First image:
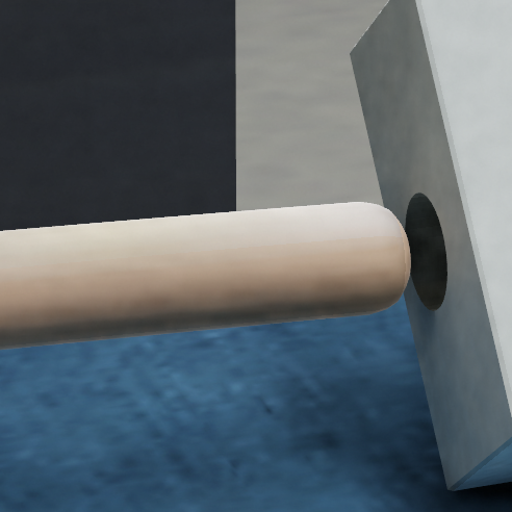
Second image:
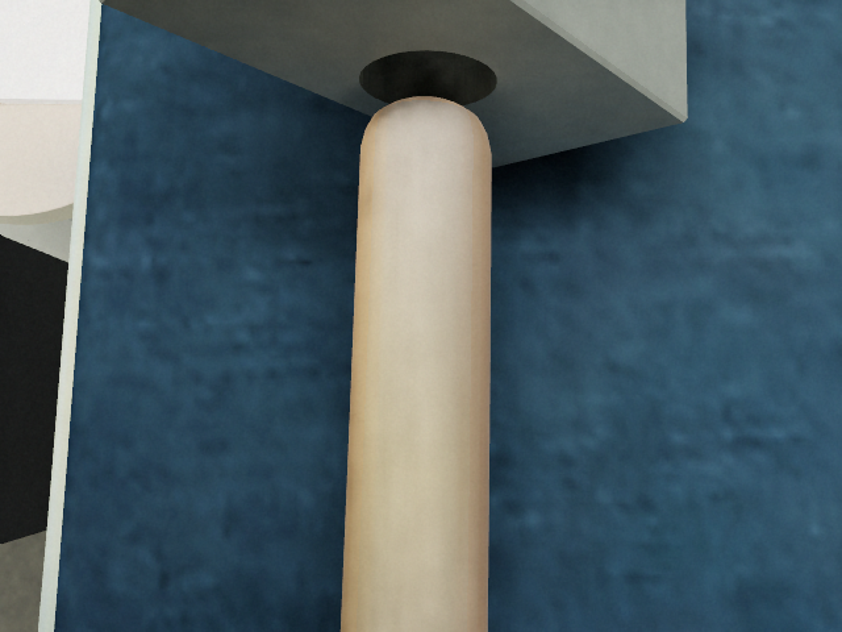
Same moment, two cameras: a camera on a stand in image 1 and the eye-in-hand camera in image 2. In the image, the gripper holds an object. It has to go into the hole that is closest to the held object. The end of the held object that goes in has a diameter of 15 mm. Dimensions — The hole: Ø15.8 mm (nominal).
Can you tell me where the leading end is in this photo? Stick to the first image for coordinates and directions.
(400, 255)
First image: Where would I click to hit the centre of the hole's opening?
(425, 251)
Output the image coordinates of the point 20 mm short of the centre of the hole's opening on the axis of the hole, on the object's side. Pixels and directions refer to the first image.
(280, 272)
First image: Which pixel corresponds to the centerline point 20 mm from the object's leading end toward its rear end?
(254, 268)
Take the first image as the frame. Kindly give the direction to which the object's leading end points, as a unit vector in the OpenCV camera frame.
[0.93, -0.08, 0.35]
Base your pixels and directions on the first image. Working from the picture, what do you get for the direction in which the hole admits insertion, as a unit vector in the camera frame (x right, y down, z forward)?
[0.93, -0.12, 0.34]
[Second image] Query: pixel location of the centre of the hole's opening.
(428, 82)
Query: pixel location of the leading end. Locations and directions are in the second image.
(426, 112)
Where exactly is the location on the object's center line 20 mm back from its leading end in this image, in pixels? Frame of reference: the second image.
(419, 283)
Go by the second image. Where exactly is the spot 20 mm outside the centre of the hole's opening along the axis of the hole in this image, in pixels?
(423, 254)
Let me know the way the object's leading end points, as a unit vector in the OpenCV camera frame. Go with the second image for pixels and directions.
[0.04, -0.99, 0.17]
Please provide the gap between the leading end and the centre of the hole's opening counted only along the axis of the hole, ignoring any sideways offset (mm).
3.5
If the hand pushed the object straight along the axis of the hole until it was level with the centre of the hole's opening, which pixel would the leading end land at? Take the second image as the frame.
(427, 82)
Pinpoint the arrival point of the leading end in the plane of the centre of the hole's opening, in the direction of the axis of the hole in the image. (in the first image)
(425, 251)
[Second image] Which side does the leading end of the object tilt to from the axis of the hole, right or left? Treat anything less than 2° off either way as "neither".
neither
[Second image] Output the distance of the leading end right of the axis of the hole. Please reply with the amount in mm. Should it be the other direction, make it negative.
0.0
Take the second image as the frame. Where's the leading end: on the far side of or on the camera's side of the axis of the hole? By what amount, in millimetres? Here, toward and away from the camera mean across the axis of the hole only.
0.0 mm
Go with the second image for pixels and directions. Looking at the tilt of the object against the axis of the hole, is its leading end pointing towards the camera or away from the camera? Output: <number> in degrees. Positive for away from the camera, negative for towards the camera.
3
